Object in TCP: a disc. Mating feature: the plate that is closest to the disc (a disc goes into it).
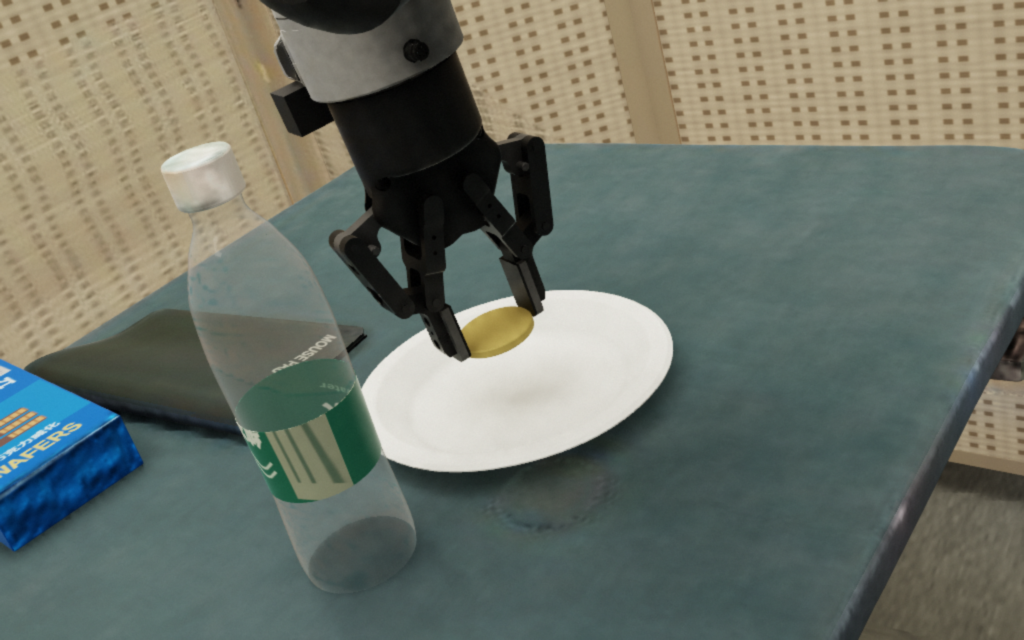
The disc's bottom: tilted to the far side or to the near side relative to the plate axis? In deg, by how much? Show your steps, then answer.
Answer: Bottom at [496, 335]
10 mm back along its center line: [491, 322]
If it were straight, that would be at [492, 321]
The difference has a component of 0.0 px to the far side
At about 0.75 px/mm, that's 0.0 / 0.75 = 0.0 mm
Its tail end leans asin(0.0 / 10) = 0° that way
Final answer: 0°
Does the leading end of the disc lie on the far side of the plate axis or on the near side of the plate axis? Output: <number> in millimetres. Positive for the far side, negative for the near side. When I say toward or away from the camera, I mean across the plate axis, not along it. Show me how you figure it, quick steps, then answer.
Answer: Bottom at [496, 335], plate at [510, 367]
Gap along the axis ≈ 28.3 mm
Pushed straight in, it lands at [507, 374]
Its miss has a component of 6.3 px to the near side
Scale that way ≈ 0.8 px/mm
Offset = 6.3 / 0.8 = 7.9 mm
Final answer: -7.9
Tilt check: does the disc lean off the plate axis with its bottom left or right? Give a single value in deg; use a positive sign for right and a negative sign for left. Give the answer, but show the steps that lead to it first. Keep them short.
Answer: Bottom at [496, 335]
10 mm back along its center line: [491, 322]
If it were straight, that would be at [492, 321]
The difference has a component of 1.6 px left
At about 1.65 px/mm, that's 1.6 / 1.65 = 1.0 mm
Its tail end leans asin(1.0 / 10) = 6° that way, so its bottom points right
Final answer: 6
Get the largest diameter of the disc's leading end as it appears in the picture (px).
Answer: 80
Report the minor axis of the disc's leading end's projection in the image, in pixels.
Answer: 37
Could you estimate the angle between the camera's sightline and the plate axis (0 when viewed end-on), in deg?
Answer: 60
